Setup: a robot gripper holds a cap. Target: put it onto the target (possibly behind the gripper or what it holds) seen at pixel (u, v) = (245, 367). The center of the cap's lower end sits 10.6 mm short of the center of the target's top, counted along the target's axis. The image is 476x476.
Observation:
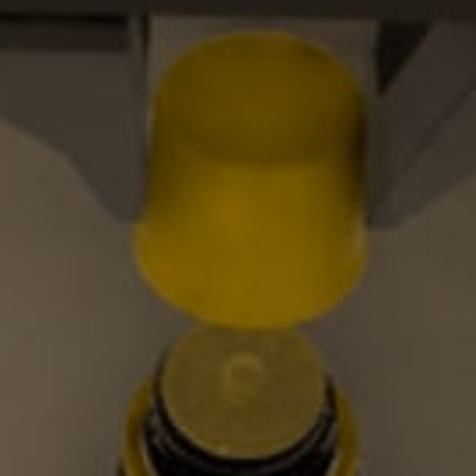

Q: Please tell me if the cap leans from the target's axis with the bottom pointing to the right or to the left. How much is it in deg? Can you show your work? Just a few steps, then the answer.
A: Bottom at [250, 244]
10 mm back along its center line: [255, 168]
If it were straight, that would be at [253, 190]
The difference has a component of 1.1 px to the right
At about 10.96 px/mm, that's 1.1 / 10.96 = 0.1 mm
Its top leans asin(0.1 / 10) = 1° that way, so its bottom points to the left
So: 1° left

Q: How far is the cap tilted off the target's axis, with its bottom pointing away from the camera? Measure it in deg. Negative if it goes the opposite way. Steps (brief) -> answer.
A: If it were straight, the cap would be seen about 30° from end-on
It's seen about 44° from end-on
Its top leans 44 - 30 = 14° further from the camera, so its bottom points nearer to the camera
So: -14

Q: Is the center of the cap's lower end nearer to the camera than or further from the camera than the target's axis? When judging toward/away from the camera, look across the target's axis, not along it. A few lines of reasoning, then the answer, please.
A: Bottom at [250, 244], target at [245, 367]
Gap along the axis ≈ 10.6 mm
Pushed straight on, it lands at [246, 299]
Its miss has a component of 68.0 px further from the camera
Scale that way ≈ 9.19 px/mm
Offset = 68.0 / 9.19 = 7.4 mm
So: further
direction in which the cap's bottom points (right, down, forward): [0.02, 0.69, 0.72]
